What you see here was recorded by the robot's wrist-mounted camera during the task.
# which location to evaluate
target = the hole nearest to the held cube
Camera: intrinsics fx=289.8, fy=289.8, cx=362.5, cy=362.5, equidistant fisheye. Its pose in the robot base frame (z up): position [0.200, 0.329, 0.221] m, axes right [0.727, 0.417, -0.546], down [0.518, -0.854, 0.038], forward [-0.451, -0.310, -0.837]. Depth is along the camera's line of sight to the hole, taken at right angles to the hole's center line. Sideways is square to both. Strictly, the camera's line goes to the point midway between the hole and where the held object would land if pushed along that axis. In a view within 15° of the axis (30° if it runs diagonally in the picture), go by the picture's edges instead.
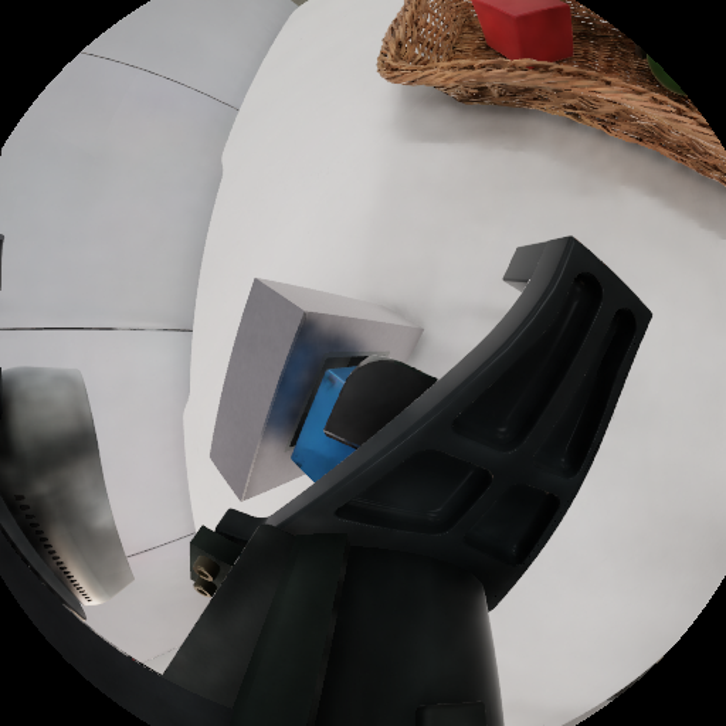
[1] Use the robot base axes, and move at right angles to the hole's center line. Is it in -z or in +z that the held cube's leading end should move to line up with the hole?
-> -z
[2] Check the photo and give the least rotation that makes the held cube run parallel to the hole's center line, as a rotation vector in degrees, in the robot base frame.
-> [0, 0, -1]
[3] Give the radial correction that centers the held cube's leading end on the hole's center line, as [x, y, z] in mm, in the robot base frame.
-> [0.0, 0.9, -5.1]
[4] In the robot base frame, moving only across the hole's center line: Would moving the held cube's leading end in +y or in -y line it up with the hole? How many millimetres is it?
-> +y, 1 mm
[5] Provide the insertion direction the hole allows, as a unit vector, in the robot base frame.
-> [-1.00, 0.00, 0.00]
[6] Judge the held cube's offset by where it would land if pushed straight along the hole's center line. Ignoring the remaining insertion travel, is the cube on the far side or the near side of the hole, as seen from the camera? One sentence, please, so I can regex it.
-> It is on the near side.
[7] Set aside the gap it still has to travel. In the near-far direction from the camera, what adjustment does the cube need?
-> Move it farther from the camera.
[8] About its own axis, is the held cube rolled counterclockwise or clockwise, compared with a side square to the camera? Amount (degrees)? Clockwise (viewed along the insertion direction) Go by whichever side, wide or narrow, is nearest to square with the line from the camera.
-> counterclockwise, 32°
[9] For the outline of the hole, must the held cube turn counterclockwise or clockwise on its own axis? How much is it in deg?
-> 0°
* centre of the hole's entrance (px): (340, 399)
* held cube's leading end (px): (340, 408)
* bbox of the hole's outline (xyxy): [288, 355, 386, 447]
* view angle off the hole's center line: 64°
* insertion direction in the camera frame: [-0.73, -0.52, 0.45]
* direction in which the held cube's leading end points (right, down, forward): [-0.73, -0.51, 0.46]
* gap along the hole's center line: 5 mm
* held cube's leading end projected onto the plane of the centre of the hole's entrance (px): (333, 401)
